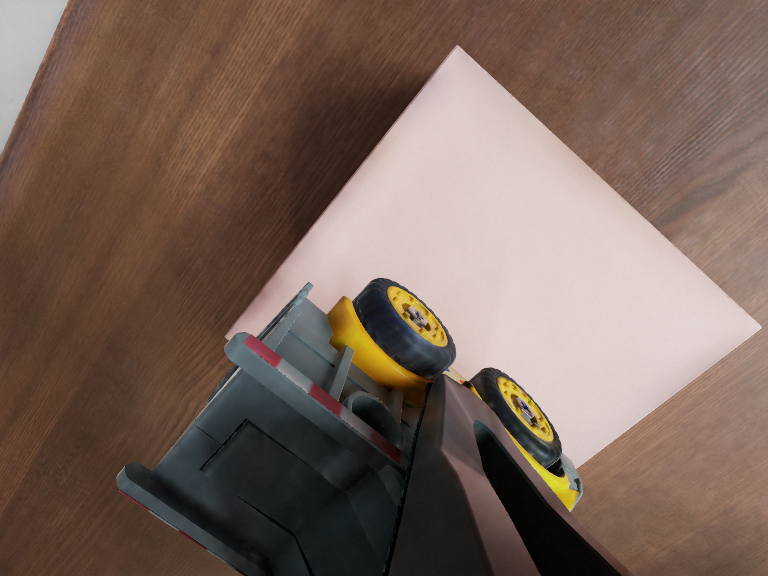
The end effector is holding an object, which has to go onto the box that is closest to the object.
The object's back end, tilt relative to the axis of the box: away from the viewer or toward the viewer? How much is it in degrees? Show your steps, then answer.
If it were straight, the object would be seen about 30° from end-on
It's seen about 33° from end-on
Its back end leans 33 - 30 = 3° away from the viewer, so its leading end points toward the viewer
Answer: 3 degrees away

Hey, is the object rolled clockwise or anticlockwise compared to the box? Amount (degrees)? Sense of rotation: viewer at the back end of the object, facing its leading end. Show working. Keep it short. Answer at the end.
Across its leading end, its midline runs from (339, 347) to (463, 446)
Matched to the box, that would run from (338, 348) to (464, 446)
So it's rolled about 1° clockwise
Answer: 1 degree clockwise

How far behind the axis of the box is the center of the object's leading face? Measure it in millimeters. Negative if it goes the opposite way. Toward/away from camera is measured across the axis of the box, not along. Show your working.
Leading end at (403, 398), box at (465, 332)
Gap along the axis ≈ 76.0 mm
Pushed straight on, it lands at (423, 322)
Its miss has a component of 4.1 px toward the viewer
Scale that way ≈ 1.93 px/mm
Offset = 4.1 / 1.93 = 2.1 mm
Answer: -2.1
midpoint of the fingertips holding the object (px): (383, 456)
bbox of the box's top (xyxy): [222, 42, 765, 550]
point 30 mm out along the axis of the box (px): (465, 357)
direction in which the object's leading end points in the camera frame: [0.09, -0.34, 0.94]
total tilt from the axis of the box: 6 degrees
